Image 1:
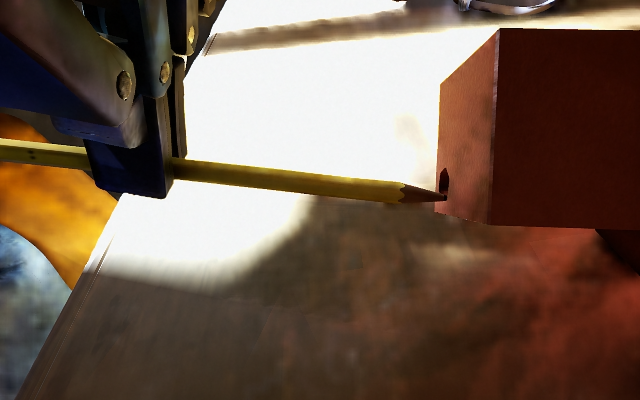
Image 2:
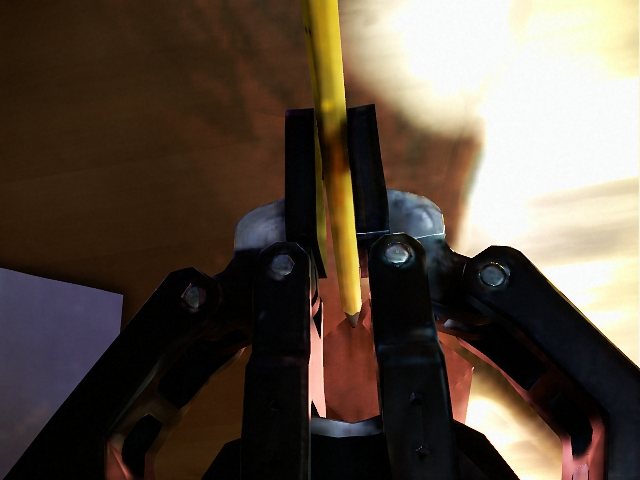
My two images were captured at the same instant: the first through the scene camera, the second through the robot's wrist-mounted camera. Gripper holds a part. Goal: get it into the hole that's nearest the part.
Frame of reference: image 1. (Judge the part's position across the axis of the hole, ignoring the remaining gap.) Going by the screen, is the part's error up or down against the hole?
The error is down on the screen.
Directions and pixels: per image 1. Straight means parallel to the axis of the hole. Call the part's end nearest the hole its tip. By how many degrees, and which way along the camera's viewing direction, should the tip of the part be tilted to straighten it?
2° toward the camera
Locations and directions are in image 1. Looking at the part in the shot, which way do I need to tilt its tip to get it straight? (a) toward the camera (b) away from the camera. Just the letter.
a
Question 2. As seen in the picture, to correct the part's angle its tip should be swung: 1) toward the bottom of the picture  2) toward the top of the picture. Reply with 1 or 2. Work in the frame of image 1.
2
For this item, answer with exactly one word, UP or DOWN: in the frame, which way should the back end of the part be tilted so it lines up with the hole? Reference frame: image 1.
DOWN
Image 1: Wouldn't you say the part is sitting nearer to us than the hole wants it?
Yes
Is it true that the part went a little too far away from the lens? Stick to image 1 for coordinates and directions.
No
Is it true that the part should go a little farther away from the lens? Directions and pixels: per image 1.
Yes
